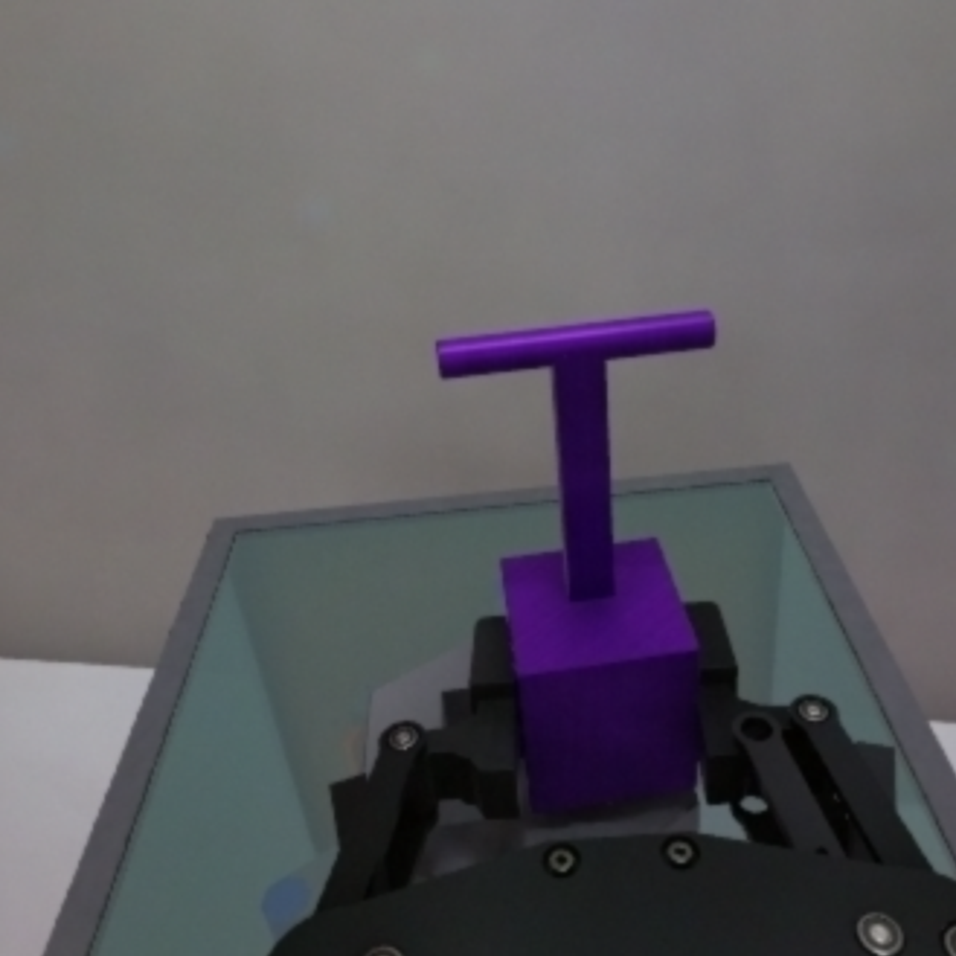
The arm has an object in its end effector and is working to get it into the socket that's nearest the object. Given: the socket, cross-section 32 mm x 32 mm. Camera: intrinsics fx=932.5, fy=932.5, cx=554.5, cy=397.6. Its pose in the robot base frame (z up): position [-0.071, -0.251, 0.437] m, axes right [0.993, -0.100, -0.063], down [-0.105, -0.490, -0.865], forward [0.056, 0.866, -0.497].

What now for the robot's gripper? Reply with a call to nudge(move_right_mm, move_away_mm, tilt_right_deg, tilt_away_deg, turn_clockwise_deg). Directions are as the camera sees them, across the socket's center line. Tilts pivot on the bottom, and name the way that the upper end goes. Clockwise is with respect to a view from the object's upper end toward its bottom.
nudge(-15.3, 4.0, 0, -1, 2)
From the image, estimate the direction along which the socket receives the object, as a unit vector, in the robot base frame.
[0.00, 0.00, -1.00]
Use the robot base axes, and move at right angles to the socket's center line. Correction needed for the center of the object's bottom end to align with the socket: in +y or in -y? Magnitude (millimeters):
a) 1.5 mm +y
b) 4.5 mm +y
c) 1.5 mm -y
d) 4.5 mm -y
b
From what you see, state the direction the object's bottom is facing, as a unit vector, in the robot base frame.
[0.00, -0.01, -1.00]
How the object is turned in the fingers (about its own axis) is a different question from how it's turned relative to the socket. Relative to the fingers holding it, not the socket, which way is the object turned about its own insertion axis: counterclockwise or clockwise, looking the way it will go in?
Counterclockwise
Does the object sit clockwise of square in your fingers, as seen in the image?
No
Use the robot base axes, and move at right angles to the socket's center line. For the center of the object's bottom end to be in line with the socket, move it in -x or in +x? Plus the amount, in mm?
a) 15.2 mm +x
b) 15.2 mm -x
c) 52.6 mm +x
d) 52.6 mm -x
b
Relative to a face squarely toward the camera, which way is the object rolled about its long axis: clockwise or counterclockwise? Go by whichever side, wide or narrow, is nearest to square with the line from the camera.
Counterclockwise
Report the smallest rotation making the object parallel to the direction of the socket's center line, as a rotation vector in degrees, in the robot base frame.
[1, 0, 0]
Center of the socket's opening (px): (521, 743)
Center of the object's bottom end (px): (600, 735)
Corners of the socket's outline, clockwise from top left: (441, 691), (591, 672), (614, 802), (440, 825)
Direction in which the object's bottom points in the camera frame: [0.06, 0.87, 0.49]
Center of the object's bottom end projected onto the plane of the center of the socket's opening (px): (600, 751)
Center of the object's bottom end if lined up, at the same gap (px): (519, 726)
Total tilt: 1°
